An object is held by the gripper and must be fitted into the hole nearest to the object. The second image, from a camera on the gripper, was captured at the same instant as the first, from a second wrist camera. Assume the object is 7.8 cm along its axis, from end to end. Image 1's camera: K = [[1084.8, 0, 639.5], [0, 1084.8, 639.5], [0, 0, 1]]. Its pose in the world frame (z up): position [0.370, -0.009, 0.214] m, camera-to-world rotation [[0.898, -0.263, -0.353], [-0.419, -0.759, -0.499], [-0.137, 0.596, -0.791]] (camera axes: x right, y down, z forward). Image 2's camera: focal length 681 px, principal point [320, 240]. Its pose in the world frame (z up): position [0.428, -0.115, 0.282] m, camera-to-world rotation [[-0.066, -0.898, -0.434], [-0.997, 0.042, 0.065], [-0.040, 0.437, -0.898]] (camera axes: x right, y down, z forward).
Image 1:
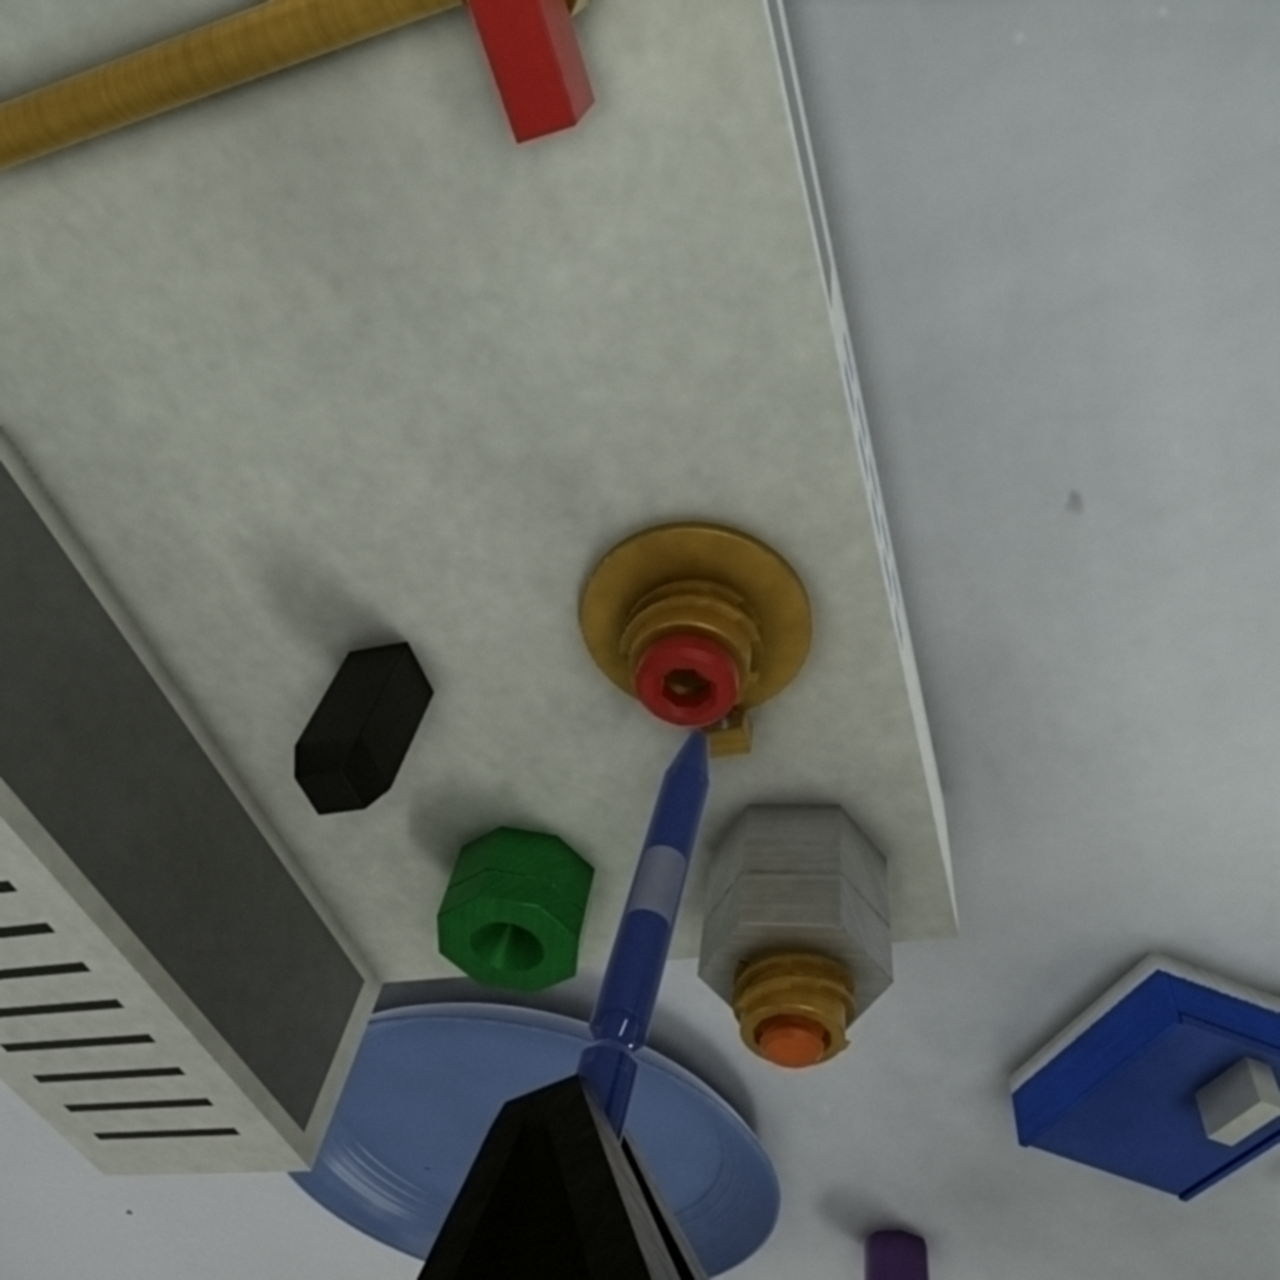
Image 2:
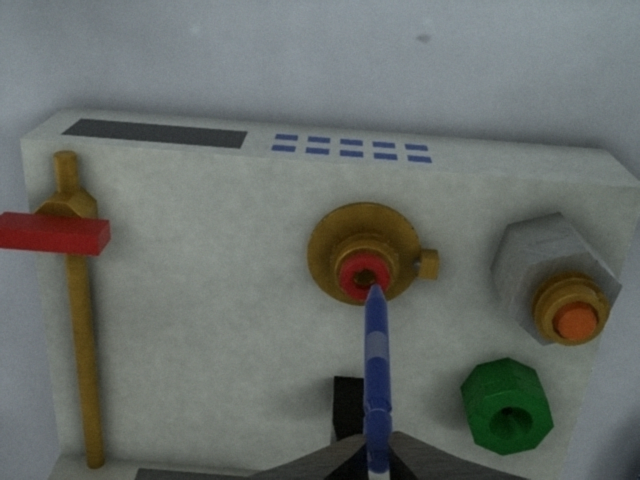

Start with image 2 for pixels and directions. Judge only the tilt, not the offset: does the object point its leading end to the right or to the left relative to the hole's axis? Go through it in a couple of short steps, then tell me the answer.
Leading end at [375, 287]
50 mm back along its center line: [377, 389]
If it were straight, that would be at [381, 377]
The difference has a component of 4.8 px to the left
At about 3.55 px/mm, that's 4.8 / 3.55 = 1.4 mm
Its back end leans asin(1.4 / 50) = 2° that way, so its leading end points to the right
So: right

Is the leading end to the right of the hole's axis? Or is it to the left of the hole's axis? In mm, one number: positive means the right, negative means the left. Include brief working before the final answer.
Leading end at [375, 287], hole at [364, 281]
Gap along the axis ≈ 8.3 mm
Pushed straight in, it lands at [375, 276]
Its miss has a component of 10.5 px to the right
Scale that way ≈ 2.8 px/mm
Offset = 10.5 / 2.8 = 3.8 mm
So: 3.8

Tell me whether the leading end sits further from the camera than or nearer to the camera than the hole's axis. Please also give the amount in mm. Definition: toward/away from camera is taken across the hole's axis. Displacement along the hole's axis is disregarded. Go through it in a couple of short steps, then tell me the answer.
Image 2: leading end at [375, 287], hole at [364, 281]
Image 1: leading end at [698, 737], hole at [685, 692]
Let g be the gap along the axis, d the offset away from image 2's camera, and s the offset to the right in image 2
s ≈ 3.8 mm
In image 2 it looks 2.5 mm out along the axis: 0.49 g + 0.87 d - 0.01 s = 2.5
In image 1 it looks 3.5 mm across the axis (right is positive): -0.85 d + 0.52 s = 3.5
Solving: g = 8.4 mm, d = -1.8 mm
So: 1.8 mm nearer

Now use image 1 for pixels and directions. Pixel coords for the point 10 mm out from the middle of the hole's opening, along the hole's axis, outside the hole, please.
[679, 730]

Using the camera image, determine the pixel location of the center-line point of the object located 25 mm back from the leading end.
[668, 846]

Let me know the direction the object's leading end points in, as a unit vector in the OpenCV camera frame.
[0.22, -0.60, 0.77]

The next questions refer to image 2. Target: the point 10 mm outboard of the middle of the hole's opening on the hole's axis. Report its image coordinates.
[365, 295]

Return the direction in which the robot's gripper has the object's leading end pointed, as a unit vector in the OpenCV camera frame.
[0.06, -0.51, 0.86]

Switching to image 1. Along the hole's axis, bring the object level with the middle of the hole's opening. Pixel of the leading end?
[703, 705]

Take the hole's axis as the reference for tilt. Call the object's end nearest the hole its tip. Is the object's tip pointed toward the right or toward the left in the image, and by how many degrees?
Toward the right, 5°
